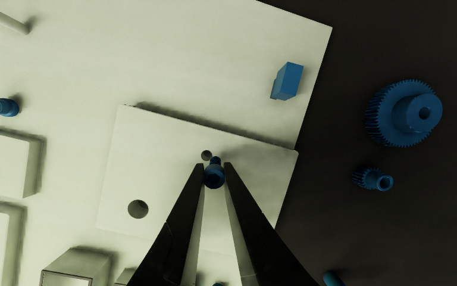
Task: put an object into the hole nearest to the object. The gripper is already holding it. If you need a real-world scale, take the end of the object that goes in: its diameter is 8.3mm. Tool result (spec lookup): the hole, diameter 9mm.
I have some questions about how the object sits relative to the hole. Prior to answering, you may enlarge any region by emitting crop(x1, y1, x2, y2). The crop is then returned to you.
crop(180, 120, 280, 220)
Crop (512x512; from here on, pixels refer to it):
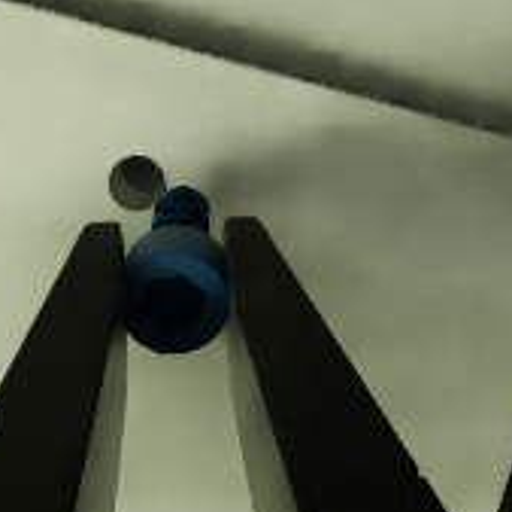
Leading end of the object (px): [182, 210]
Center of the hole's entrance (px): [137, 183]
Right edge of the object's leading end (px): [209, 209]
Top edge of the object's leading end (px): [181, 184]
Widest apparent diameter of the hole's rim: 57 px
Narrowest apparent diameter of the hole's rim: 54 px
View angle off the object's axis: 22 degrees
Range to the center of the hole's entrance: 11.1 cm
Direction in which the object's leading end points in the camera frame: [-0.06, -0.24, 0.97]

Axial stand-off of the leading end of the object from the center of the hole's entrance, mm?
Unclear from nearly end-on: about 2 to 14 mm. A look from the side would settle it.
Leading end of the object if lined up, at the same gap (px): [132, 192]
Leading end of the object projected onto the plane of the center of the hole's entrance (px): [184, 200]
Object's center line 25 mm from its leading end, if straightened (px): [171, 262]

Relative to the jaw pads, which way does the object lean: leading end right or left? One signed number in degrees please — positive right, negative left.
+4

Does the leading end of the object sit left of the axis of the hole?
No

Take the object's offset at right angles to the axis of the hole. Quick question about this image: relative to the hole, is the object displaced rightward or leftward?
It's displaced rightward.

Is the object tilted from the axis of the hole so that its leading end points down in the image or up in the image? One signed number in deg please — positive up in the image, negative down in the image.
+8

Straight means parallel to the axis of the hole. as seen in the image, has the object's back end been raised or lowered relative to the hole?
it's been lowered.

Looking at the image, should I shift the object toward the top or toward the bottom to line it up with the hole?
Shift it toward the top of the image.
